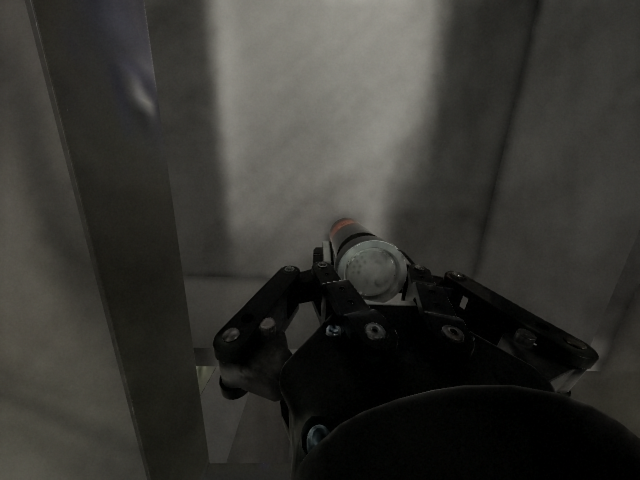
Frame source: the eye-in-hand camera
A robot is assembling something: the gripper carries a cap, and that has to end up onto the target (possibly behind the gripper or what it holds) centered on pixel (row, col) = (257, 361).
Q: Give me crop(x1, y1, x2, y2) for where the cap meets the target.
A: crop(280, 190, 430, 340)
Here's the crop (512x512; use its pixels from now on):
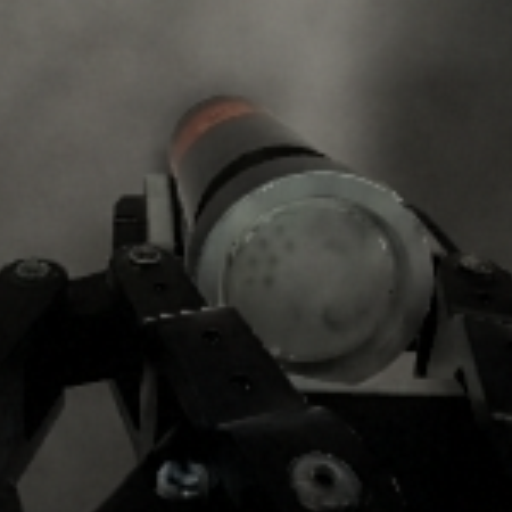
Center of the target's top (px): (279, 229)
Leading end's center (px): (296, 261)
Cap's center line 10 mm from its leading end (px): (309, 283)
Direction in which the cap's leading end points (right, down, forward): [-0.02, -0.25, 0.97]
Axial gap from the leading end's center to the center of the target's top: 33.6 mm
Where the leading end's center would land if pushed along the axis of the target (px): (262, 207)
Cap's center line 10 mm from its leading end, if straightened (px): (310, 283)
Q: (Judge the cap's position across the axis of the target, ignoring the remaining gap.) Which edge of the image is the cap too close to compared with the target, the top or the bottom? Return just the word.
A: top
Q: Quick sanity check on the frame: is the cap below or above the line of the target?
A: Above
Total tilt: 0°
